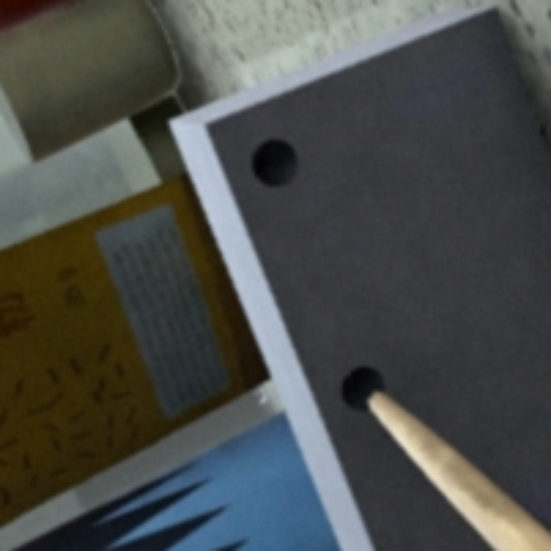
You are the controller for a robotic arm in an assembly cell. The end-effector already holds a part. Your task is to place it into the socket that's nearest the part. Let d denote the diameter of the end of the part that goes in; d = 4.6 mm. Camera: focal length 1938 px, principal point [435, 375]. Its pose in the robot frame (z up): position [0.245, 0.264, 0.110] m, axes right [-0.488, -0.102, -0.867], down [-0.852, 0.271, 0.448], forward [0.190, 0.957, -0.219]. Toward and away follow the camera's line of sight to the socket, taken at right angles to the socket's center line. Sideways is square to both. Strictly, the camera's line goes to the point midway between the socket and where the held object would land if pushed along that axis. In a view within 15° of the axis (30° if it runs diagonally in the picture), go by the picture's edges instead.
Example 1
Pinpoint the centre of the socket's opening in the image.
[363, 388]
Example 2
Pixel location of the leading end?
[376, 399]
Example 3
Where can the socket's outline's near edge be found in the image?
[344, 378]
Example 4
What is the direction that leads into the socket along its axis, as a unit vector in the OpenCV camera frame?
[-0.31, -0.14, 0.94]
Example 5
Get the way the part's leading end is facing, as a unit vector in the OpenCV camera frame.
[-0.25, -0.20, 0.95]
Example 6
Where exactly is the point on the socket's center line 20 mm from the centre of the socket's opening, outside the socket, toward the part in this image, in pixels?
[397, 407]
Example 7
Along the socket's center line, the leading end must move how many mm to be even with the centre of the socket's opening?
3.3 mm
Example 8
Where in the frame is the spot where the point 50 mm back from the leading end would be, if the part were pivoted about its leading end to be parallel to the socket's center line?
[471, 451]
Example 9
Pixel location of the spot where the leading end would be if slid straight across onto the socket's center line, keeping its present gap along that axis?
[368, 391]
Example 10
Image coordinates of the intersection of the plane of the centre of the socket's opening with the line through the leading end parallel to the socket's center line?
[370, 396]
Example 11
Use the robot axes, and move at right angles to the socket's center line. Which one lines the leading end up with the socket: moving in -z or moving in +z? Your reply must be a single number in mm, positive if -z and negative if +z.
-0.6
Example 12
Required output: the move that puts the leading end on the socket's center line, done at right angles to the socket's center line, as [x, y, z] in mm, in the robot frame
[1.6, -0.8, 0.6]
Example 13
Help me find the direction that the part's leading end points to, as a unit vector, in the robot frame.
[0.47, 0.88, -0.08]
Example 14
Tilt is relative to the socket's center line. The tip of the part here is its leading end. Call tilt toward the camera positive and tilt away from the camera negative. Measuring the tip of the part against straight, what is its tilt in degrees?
-2°
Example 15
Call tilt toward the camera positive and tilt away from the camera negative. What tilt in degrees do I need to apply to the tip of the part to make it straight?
+2°
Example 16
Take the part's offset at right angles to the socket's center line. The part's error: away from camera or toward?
Away from the camera.
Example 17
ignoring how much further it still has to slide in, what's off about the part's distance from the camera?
it's too far
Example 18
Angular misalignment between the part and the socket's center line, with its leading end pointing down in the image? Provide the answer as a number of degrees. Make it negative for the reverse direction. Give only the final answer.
-5
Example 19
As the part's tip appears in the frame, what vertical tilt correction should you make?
Tip tilted down
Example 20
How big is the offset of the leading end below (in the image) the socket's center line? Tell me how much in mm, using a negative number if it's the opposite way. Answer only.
0.6
